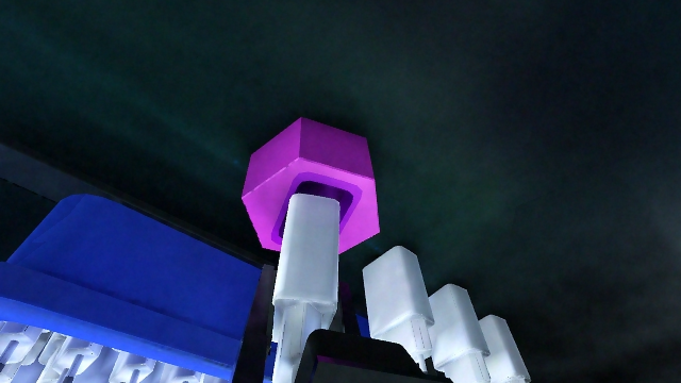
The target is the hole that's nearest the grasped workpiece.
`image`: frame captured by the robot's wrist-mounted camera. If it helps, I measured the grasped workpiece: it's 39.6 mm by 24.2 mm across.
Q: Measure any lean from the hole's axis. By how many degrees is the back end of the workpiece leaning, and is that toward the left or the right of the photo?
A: 4°, toward the left.

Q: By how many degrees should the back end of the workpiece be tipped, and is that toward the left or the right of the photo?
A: 4°, toward the right.

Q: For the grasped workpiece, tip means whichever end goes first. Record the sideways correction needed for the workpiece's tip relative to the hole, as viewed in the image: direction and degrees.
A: Left, 4°

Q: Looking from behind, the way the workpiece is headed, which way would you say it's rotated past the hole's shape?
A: Counterclockwise.

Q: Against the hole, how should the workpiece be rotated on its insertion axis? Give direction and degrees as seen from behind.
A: Clockwise 10°

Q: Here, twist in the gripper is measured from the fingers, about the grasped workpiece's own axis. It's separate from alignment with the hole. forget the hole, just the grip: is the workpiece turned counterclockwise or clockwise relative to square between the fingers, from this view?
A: counterclockwise

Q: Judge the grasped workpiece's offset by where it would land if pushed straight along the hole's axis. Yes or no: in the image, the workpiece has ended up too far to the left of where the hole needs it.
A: Yes

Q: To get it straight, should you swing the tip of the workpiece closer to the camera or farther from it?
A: farther

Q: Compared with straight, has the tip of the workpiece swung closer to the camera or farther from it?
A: closer
